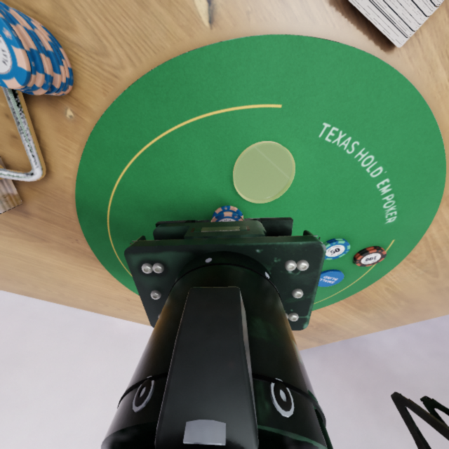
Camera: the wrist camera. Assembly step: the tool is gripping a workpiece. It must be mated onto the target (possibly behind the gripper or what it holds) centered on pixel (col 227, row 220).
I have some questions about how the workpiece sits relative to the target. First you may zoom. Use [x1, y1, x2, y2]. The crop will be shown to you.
[190, 160, 290, 260]
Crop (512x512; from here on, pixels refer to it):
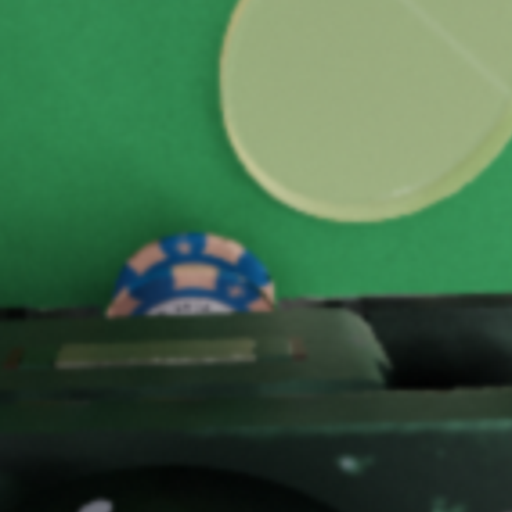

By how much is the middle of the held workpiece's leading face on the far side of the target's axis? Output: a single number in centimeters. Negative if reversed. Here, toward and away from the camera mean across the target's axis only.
-0.32

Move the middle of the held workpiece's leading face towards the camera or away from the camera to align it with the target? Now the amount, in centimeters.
away, 0.32 cm
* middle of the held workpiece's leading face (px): (192, 330)
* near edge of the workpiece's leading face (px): (191, 263)
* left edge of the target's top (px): (111, 308)
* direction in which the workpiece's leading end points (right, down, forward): [0.01, -0.70, 0.72]
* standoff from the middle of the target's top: 1.32 cm
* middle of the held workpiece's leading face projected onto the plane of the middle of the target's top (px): (191, 297)
